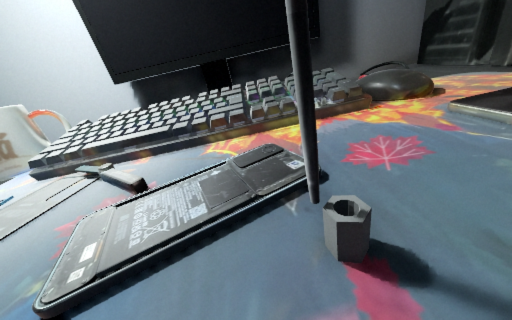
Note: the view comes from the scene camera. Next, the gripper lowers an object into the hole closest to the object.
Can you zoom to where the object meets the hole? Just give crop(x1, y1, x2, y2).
crop(270, 140, 400, 270)
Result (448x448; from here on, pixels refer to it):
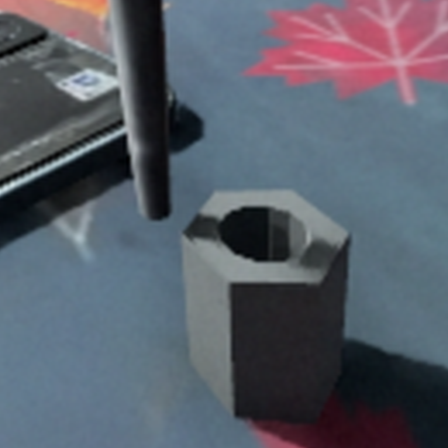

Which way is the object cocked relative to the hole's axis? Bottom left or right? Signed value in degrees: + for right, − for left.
0

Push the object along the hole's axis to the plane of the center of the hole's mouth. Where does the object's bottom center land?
(155, 214)

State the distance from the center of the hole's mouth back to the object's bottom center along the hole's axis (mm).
0.5

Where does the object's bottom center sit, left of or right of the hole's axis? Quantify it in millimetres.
11.3 mm left

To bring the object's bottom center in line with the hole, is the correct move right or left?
right

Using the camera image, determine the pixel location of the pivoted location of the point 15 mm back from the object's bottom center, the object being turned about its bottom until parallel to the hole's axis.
(145, 102)

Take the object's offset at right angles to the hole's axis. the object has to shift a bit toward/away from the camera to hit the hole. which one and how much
toward, 2.7 mm

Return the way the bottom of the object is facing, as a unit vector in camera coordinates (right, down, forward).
[0.21, 0.87, 0.44]

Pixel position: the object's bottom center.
(155, 210)

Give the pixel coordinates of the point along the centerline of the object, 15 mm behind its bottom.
(145, 103)
